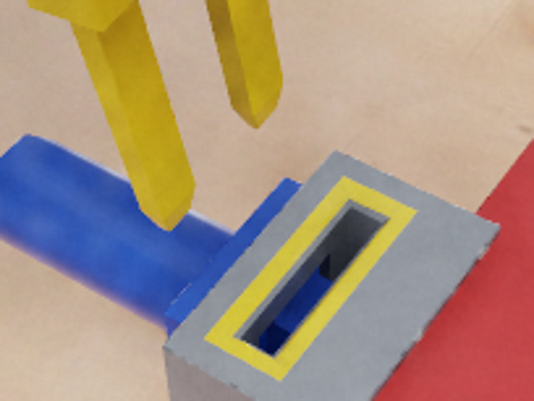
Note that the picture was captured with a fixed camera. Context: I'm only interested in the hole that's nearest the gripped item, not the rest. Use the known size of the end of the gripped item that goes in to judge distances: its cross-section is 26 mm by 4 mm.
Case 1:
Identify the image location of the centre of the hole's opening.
(313, 272)
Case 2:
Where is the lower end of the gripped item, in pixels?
(220, 167)
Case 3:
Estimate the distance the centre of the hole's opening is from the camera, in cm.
14.8 cm
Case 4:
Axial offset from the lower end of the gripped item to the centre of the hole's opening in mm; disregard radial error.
10.8 mm
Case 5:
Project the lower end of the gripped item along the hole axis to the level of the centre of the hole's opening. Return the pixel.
(222, 225)
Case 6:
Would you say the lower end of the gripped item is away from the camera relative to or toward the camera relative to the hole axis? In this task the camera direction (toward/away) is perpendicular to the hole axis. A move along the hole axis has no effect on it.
Away
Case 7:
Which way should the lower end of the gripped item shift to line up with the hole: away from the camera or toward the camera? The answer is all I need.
Toward
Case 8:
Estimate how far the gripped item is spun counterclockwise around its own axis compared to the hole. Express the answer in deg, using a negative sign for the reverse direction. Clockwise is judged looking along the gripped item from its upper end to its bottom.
-1.4
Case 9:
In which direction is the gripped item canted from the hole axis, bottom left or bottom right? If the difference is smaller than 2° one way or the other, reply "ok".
Right
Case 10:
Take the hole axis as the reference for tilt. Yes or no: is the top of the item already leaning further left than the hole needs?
yes
